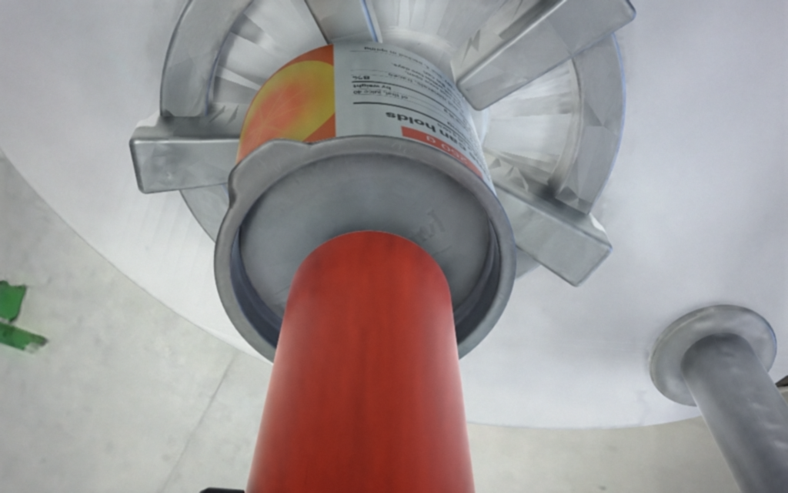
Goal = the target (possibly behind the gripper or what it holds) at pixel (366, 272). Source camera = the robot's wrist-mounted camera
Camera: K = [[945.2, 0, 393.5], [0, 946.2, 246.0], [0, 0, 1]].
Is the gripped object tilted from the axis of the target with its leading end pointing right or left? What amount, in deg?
Right, 2°
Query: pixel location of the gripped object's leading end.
(369, 301)
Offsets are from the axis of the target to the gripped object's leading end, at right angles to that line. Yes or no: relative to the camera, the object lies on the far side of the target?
Yes
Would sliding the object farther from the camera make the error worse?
Yes
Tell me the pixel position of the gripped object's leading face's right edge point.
(450, 300)
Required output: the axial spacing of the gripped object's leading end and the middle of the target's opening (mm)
8.4 mm
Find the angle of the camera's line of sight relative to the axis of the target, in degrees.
34°
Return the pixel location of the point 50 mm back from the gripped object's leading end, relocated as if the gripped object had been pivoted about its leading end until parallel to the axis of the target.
(375, 475)
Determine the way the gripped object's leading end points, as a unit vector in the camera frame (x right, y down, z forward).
[0.00, -0.43, 0.90]
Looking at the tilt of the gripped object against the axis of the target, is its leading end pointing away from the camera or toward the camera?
Away
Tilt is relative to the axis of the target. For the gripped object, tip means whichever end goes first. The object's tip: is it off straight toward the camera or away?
Away, by 7°.
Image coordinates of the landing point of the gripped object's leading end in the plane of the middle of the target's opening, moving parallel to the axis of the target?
(369, 278)
